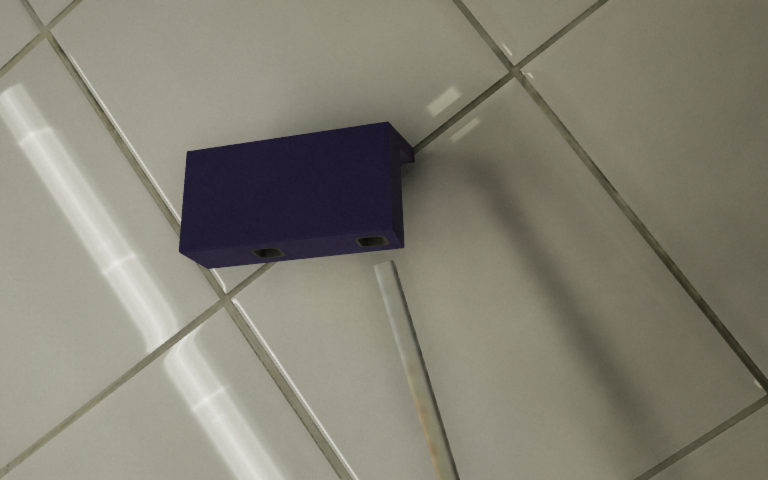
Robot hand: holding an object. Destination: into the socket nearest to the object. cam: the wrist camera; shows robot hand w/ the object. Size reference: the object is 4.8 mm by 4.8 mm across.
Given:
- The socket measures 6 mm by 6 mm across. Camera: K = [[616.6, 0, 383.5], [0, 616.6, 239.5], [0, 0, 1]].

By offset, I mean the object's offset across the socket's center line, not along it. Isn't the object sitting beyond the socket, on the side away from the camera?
Yes

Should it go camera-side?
Yes.

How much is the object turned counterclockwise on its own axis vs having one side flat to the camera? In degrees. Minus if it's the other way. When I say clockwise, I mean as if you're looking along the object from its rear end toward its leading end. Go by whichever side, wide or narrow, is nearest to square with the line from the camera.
5

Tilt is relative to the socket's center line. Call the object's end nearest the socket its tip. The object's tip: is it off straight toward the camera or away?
Toward, by 5°.

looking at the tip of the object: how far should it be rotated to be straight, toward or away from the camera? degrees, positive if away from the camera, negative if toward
+5°

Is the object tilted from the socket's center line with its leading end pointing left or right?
left

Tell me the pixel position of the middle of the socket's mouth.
(372, 241)

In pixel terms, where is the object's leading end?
(384, 264)

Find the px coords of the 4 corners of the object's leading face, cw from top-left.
(372, 265), (392, 259), (395, 263), (376, 269)

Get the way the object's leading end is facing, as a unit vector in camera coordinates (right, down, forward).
[-0.28, -0.93, 0.25]

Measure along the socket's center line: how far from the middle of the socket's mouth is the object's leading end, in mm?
5 mm

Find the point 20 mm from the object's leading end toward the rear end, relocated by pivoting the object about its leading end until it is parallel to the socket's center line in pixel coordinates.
(387, 350)

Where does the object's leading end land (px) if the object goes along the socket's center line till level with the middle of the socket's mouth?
(383, 243)
